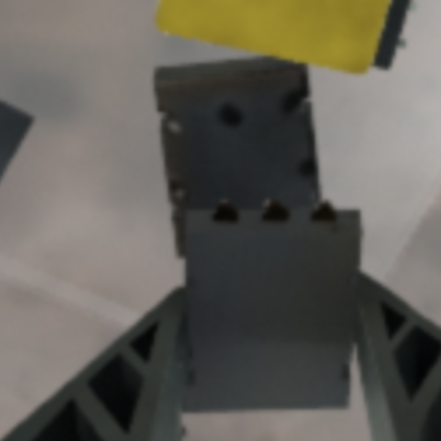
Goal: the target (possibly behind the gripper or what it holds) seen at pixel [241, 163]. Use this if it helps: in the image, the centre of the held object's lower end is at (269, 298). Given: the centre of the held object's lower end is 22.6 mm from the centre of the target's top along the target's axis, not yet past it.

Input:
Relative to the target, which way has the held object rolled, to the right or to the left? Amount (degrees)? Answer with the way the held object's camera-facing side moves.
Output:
right, 8°

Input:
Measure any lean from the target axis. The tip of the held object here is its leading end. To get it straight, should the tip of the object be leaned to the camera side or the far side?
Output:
Lean it 7° to the far side.

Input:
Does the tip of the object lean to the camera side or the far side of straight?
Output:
It leans to the camera side, by 7°.

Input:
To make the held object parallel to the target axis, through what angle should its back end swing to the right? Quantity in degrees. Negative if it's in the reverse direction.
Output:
-1

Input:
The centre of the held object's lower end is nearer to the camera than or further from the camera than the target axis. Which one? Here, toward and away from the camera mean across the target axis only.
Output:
further

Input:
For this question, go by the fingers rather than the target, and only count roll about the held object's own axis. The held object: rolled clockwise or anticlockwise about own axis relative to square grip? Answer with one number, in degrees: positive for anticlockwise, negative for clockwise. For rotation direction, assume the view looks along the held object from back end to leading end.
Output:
-6

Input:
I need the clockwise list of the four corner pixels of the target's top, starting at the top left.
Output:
(151, 80), (308, 64), (326, 242), (175, 260)

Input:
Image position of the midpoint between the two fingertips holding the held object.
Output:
(269, 293)

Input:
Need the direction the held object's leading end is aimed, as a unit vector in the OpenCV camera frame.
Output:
[-0.16, -0.43, 0.89]

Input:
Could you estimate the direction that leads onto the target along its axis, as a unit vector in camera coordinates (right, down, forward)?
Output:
[-0.16, -0.31, 0.94]

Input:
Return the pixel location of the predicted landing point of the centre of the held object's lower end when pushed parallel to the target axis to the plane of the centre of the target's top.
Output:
(268, 209)

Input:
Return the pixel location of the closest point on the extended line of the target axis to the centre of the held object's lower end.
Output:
(239, 248)
